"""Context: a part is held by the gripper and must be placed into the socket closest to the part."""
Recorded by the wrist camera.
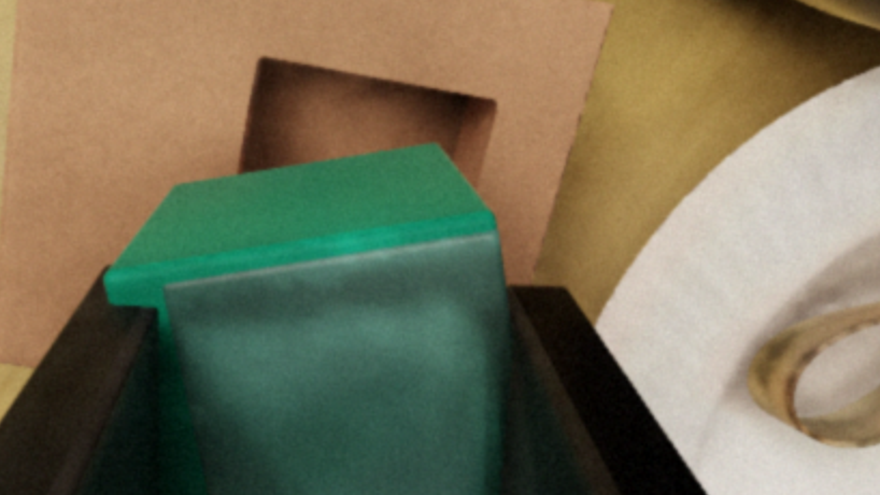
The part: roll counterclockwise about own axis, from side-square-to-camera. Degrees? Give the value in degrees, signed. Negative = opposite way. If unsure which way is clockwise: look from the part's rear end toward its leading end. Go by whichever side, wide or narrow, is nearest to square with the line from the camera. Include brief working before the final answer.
Across its leading end, its midline runs from (199, 312) to (457, 272)
Square to the camera, that would run from (197, 296) to (458, 288)
So it's rolled about 8° counterclockwise
Answer: 8

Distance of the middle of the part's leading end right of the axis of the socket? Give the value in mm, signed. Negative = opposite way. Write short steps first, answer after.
Leading end at (327, 292), socket at (354, 196)
Gap along the axis ≈ 18.2 mm
Pushed straight in, it lands at (324, 229)
Its miss has a component of 33.5 px left
Scale that way ≈ 6.42 px/mm
Offset = 33.5 / 6.42 = 5.2 mm
Answer: -5.2

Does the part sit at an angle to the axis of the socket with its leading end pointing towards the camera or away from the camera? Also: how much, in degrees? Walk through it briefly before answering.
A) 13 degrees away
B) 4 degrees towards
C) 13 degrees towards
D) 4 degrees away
If it were straight, the part would be seen about 31° from end-on
It's seen about 27° from end-on
Its rear end leans 31 - 27 = 4° towards the camera, so its leading end points away from the camera
Answer: D

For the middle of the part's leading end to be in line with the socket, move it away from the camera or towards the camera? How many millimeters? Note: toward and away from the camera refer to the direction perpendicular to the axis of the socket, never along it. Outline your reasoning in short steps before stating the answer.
Leading end at (327, 292), socket at (354, 196)
Gap along the axis ≈ 18.2 mm
Pushed straight in, it lands at (324, 229)
Its miss has a component of 29.5 px away from the camera
Scale that way ≈ 5.96 px/mm
Offset = 29.5 / 5.96 = 4.9 mm
Answer: towards, 4.9 mm

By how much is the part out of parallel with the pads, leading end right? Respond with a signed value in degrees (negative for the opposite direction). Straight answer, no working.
0

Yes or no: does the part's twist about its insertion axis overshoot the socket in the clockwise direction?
No

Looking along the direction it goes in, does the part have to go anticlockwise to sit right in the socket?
No

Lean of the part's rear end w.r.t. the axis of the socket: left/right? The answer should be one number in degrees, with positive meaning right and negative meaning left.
0
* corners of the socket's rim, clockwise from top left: (257, 55), (501, 100), (441, 322), (217, 285)
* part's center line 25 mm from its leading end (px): (331, 431)
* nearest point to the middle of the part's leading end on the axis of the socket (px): (364, 252)
